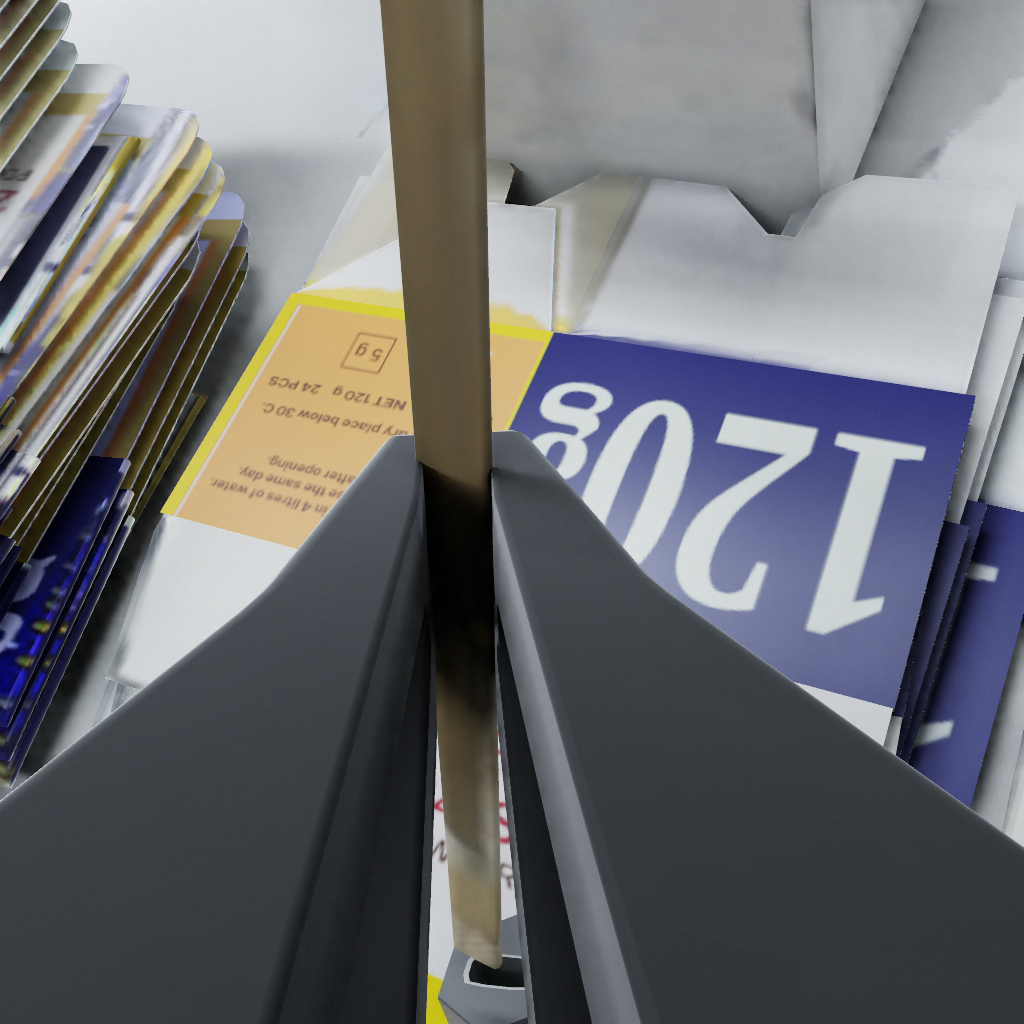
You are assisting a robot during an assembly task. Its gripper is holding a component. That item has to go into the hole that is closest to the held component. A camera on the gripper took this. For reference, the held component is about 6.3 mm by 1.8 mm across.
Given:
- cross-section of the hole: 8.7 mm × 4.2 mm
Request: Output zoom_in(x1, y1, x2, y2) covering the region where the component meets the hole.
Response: zoom_in(350, 774, 600, 1024)
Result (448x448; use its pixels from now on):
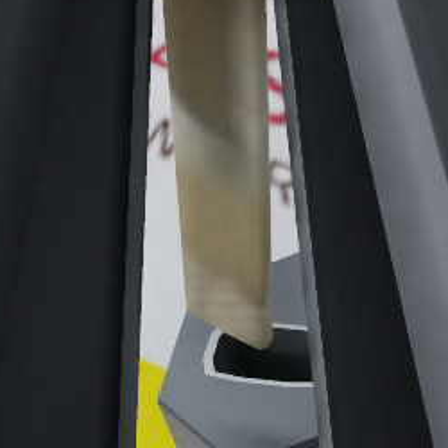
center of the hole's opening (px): [271, 353]
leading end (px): [229, 319]
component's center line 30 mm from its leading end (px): [216, 60]
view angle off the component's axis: 27 deg
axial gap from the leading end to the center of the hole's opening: 12.7 mm
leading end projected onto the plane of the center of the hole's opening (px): [271, 431]
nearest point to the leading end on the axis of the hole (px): [231, 242]
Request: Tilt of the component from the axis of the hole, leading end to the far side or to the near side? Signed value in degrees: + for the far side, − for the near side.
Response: 12
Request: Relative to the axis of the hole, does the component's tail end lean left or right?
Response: right
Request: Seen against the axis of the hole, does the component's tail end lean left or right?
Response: right
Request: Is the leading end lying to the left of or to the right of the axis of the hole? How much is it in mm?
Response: left, 1.9 mm
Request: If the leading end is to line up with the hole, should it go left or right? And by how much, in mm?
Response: right, 1.9 mm
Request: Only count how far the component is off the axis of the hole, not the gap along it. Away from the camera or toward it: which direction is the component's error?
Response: Toward the camera.
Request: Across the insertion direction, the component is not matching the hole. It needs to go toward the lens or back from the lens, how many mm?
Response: Back from the lens, 5.8 mm.
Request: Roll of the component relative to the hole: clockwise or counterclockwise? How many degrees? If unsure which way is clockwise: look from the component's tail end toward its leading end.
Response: clockwise, 15 deg
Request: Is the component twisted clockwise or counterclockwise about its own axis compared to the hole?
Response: clockwise
